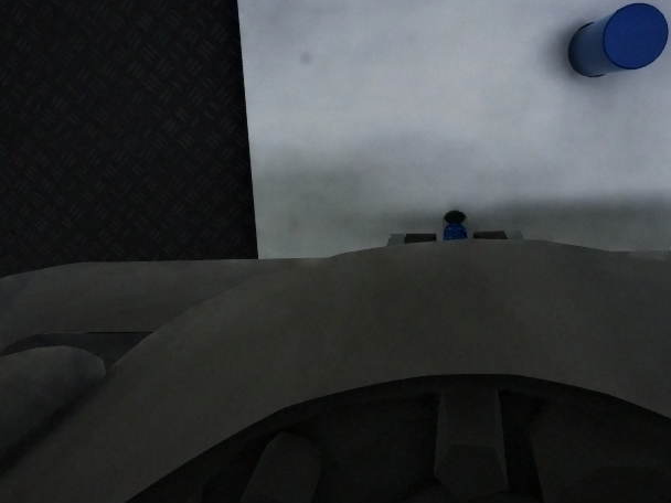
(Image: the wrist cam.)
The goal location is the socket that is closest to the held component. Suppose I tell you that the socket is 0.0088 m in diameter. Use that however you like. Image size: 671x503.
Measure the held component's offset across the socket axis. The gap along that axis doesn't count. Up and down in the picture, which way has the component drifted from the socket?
Down
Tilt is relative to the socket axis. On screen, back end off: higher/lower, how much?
Lower, 11°
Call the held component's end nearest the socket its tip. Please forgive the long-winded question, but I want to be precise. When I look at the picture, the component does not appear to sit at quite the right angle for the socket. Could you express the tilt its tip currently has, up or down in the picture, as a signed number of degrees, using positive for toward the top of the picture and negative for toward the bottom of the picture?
+11°
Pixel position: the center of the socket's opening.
[454, 222]
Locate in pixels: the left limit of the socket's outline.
[442, 222]
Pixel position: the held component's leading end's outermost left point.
[443, 232]
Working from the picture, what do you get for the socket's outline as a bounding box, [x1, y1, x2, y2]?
[442, 210, 467, 234]
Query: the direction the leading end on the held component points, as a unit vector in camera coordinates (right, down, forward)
[0.11, -0.43, 0.90]
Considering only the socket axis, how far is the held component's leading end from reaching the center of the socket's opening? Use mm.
Unclear from nearly end-on: probably 3 to 23 mm. A look from the side would help.
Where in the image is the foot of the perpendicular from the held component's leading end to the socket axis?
[455, 227]
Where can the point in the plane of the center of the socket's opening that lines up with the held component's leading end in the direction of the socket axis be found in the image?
[454, 227]
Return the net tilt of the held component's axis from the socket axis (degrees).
11°
